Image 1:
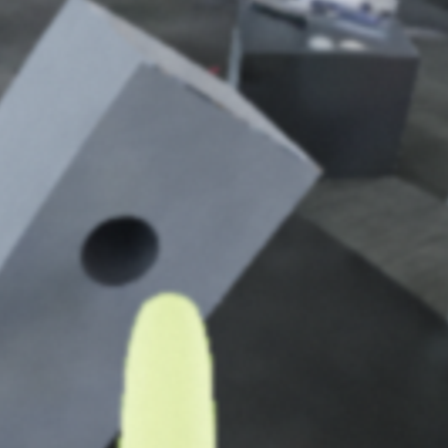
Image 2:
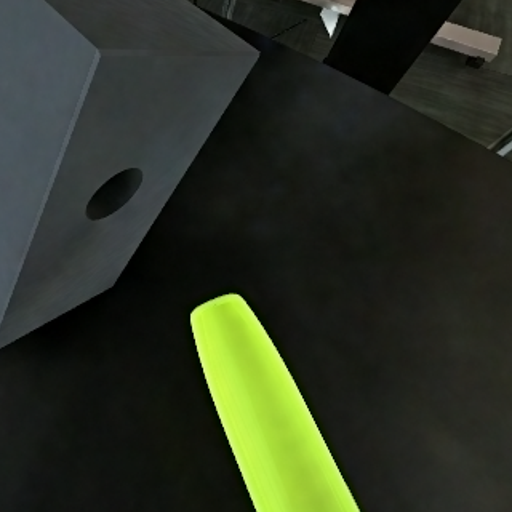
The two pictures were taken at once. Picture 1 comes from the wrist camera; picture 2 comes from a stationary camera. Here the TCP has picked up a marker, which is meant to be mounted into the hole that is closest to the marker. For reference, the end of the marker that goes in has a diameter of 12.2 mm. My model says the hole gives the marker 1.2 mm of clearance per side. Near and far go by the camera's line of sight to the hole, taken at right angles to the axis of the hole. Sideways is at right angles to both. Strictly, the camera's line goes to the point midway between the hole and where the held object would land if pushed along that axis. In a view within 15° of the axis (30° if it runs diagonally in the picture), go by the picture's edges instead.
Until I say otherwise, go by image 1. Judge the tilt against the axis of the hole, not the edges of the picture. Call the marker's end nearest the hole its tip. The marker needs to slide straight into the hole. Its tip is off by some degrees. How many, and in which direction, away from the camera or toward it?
9 degrees, away from the camera.

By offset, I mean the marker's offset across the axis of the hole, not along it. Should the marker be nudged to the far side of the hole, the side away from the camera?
Yes

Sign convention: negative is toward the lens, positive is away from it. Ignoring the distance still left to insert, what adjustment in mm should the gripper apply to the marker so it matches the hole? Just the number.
4.1

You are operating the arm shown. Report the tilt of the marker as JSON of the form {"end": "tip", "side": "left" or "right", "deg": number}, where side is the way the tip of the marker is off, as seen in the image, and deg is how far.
{"end": "tip", "side": "right", "deg": 17}

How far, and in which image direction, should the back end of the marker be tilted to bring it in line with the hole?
17° to the right

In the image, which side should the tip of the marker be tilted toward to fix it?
Left
